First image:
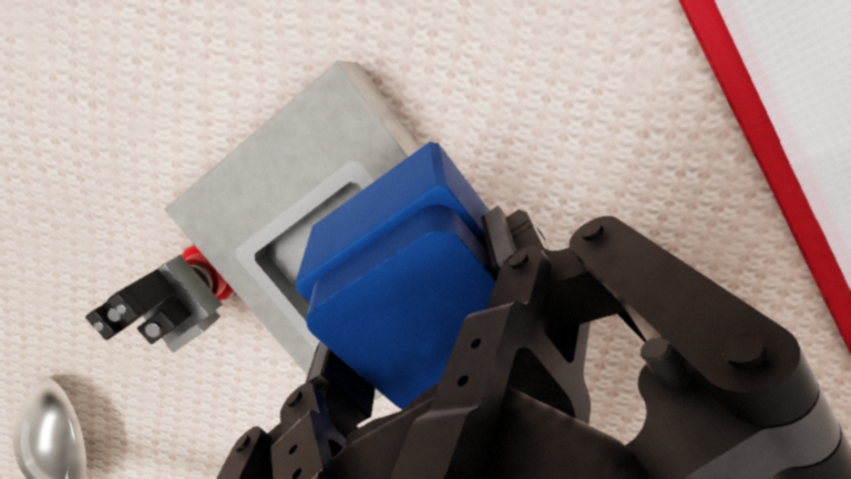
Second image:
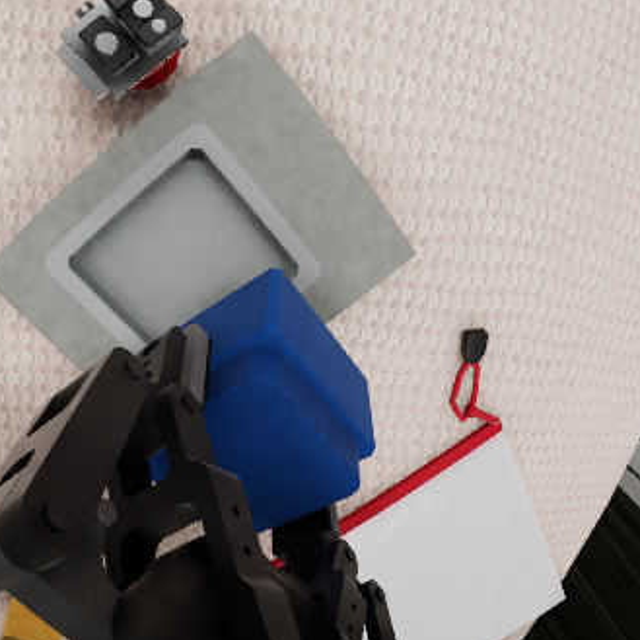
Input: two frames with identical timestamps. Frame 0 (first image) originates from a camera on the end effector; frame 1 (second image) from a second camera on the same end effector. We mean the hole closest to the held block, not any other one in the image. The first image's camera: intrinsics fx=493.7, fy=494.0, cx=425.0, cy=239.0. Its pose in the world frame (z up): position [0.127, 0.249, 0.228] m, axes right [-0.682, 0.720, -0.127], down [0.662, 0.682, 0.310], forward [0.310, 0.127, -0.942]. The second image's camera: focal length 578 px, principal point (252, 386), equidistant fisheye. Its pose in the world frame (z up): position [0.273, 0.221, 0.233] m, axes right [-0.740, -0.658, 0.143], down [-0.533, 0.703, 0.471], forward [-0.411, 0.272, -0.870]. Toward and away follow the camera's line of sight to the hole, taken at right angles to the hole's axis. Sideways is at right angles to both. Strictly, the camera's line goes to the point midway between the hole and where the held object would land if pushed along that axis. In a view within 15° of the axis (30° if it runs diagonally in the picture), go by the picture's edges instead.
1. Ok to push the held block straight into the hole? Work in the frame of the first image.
No. Tilt the held block's rear end 15° left and 6° closer to the camera, pivoting on its leading end. Shift the held block 18 mm left and 38 mm farther from the camera. Then guide it straight in.
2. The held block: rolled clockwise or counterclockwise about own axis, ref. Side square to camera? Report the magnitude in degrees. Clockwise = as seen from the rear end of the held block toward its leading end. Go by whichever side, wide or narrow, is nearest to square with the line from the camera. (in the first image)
33° counterclockwise
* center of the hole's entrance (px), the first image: (345, 275)
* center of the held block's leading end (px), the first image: (418, 241)
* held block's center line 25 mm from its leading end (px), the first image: (421, 278)
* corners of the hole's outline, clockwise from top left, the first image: (251, 256), (353, 178), (443, 295), (338, 360)
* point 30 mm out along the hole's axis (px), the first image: (324, 304)
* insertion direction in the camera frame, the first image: [0.13, -0.31, 0.94]
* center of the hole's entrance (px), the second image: (184, 264)
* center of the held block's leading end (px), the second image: (256, 366)
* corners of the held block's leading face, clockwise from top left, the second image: (142, 350), (277, 262), (370, 382), (240, 447)
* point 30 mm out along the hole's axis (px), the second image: (187, 291)
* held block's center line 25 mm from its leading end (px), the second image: (251, 411)
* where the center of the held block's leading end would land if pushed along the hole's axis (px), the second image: (250, 347)
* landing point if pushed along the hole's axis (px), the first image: (424, 229)
